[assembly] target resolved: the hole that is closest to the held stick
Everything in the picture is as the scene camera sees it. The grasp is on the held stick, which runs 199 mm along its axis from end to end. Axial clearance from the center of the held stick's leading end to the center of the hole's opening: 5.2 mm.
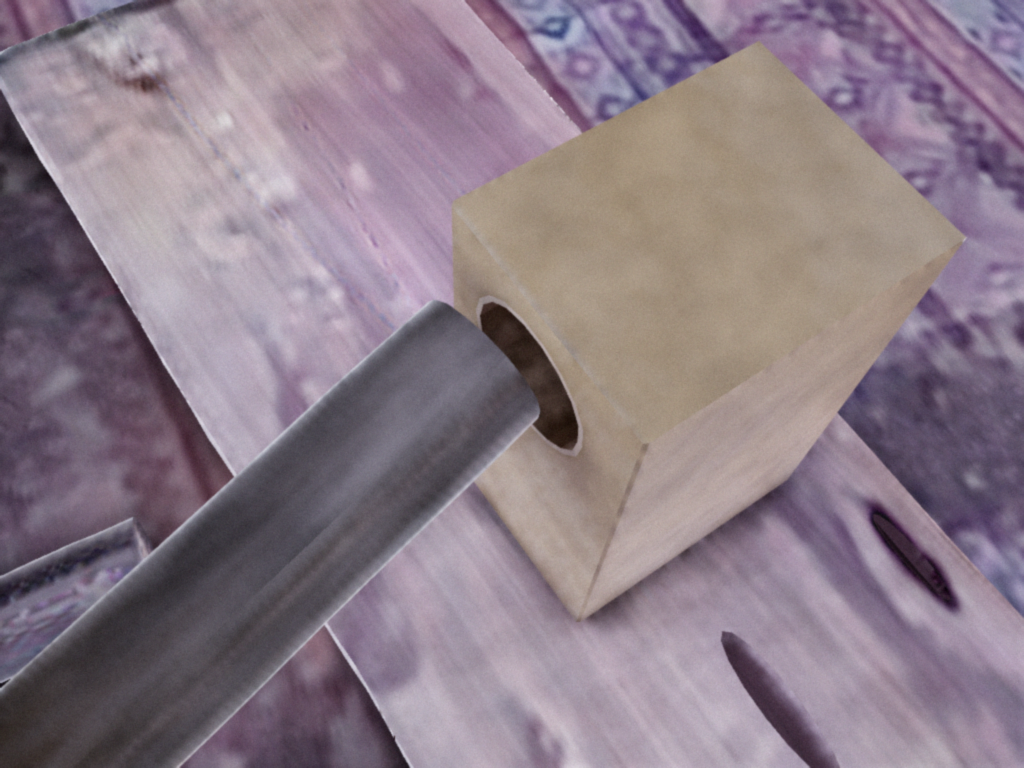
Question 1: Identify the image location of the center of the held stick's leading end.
[483, 360]
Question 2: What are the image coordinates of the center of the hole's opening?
[527, 376]
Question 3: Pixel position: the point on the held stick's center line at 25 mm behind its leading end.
[355, 480]
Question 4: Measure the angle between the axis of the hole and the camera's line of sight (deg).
72°
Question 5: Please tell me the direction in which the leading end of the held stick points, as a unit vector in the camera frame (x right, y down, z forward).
[0.70, -0.67, 0.23]
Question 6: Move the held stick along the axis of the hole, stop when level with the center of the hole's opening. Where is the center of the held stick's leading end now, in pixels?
[512, 342]
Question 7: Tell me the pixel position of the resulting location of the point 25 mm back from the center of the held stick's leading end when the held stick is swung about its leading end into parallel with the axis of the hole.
[332, 448]
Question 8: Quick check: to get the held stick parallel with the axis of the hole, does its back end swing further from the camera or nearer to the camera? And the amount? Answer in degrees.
nearer, 3°
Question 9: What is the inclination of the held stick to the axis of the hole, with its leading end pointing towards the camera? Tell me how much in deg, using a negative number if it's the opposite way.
3
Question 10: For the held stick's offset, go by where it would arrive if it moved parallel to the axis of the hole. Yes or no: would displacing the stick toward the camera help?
No
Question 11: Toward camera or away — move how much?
2.1 mm away from the camera.
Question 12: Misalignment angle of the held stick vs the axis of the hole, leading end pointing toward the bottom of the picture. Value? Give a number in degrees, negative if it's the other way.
-13
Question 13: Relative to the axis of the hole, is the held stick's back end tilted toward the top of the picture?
no
